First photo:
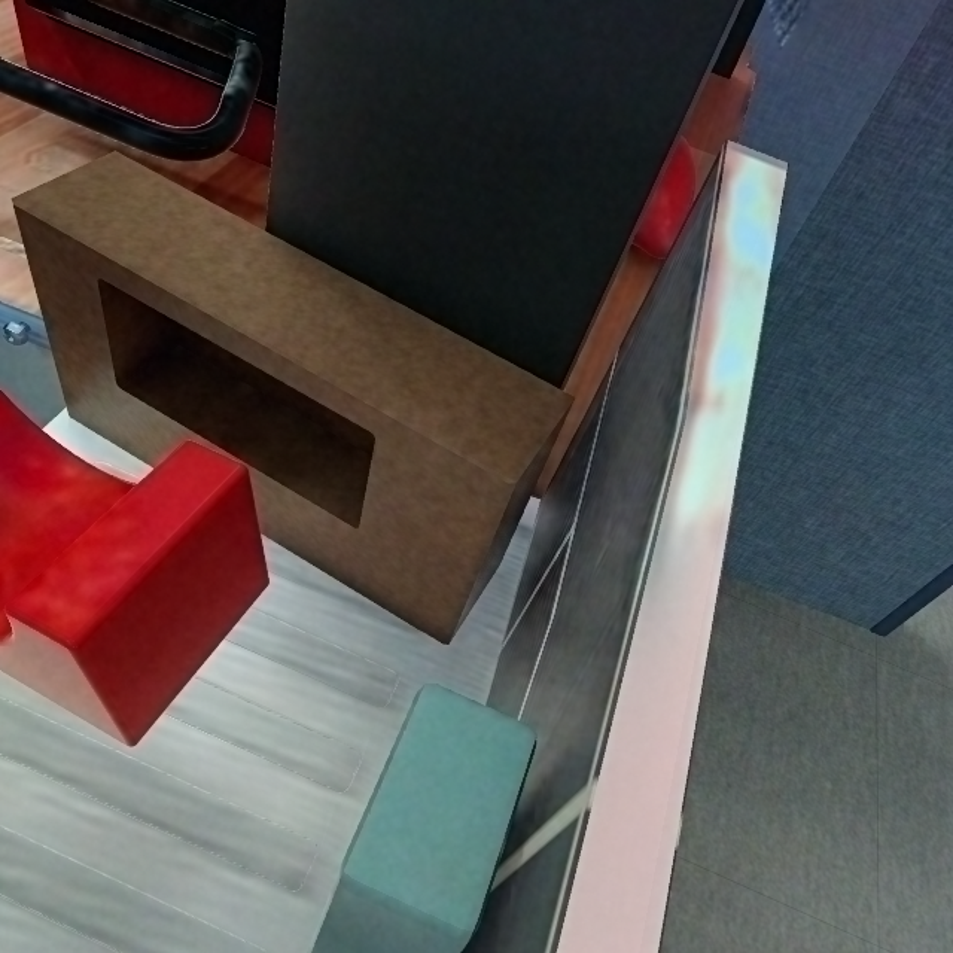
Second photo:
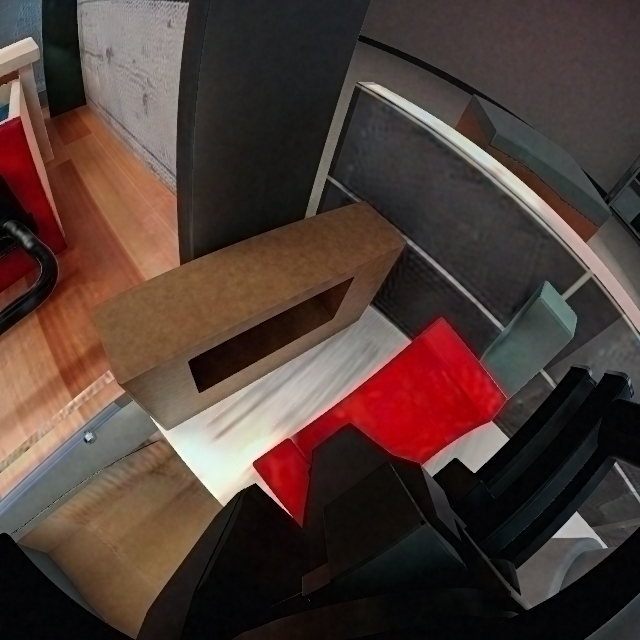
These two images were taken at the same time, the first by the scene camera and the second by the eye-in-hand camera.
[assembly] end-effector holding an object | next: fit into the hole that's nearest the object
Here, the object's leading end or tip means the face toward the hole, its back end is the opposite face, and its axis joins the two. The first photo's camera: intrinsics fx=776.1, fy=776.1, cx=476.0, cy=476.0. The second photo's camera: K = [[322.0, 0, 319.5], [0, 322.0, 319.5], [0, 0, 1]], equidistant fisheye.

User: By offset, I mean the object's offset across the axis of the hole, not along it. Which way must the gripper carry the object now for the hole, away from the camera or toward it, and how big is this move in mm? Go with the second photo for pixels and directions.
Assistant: Away from the camera, 15.4 mm.

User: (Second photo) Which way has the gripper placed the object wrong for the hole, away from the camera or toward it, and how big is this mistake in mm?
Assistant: Toward the camera, 15.4 mm.

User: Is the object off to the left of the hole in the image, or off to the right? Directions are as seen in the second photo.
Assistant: It's off to the right.

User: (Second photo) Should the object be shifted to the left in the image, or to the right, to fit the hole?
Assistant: It should be shifted to the left.

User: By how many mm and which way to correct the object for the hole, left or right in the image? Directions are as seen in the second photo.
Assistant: 6.7 mm left

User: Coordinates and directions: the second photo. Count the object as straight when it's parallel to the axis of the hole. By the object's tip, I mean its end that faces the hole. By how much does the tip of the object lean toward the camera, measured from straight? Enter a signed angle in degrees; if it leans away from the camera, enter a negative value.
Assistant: 2.4°

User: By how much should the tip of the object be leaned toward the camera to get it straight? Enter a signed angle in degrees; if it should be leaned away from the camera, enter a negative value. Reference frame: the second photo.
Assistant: -2.4°
